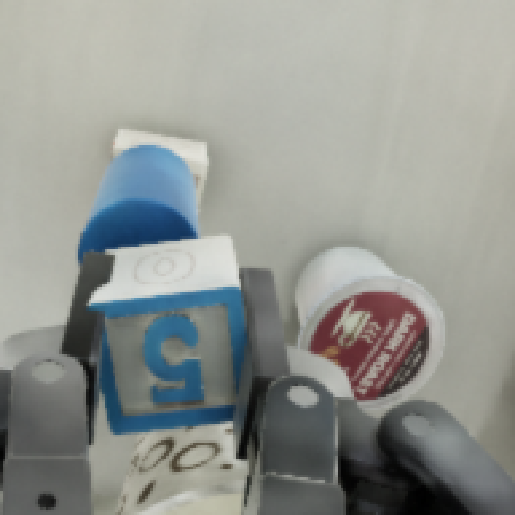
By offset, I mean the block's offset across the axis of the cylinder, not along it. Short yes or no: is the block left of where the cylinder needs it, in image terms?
No
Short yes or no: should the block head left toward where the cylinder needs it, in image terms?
Yes
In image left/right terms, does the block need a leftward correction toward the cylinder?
Yes
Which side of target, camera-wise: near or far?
Far.
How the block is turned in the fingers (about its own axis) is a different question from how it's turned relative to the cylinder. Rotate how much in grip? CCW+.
-13.2°
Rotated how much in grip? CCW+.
+13.2°
